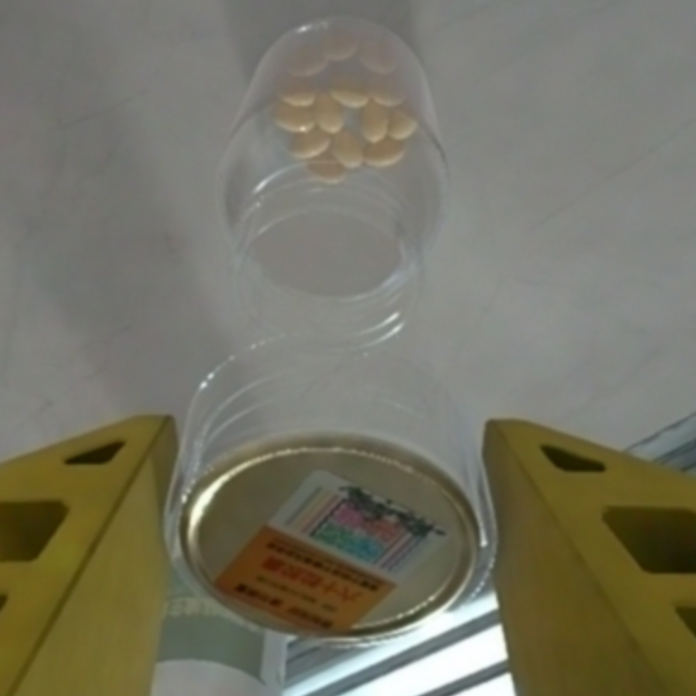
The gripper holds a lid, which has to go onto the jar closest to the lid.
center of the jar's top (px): (323, 287)
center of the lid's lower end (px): (329, 445)
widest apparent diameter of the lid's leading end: 290 px
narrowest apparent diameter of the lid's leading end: 211 px
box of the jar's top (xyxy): [227, 202, 421, 363]
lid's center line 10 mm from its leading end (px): (328, 510)
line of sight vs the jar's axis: 36°
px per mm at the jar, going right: 5.8

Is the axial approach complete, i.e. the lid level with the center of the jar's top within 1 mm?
no
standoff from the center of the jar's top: 30.7 mm
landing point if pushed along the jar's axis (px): (336, 305)
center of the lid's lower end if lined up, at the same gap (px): (311, 423)
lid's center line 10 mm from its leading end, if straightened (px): (325, 510)

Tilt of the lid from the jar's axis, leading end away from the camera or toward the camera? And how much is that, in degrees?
0°

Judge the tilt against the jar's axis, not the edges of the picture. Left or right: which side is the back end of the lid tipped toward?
Right

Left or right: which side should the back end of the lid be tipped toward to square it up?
Left

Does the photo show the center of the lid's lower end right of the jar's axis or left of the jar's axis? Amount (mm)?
2.5 mm right

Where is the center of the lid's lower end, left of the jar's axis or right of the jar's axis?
right

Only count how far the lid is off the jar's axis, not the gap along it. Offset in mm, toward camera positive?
-3.7 mm

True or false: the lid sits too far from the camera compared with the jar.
True
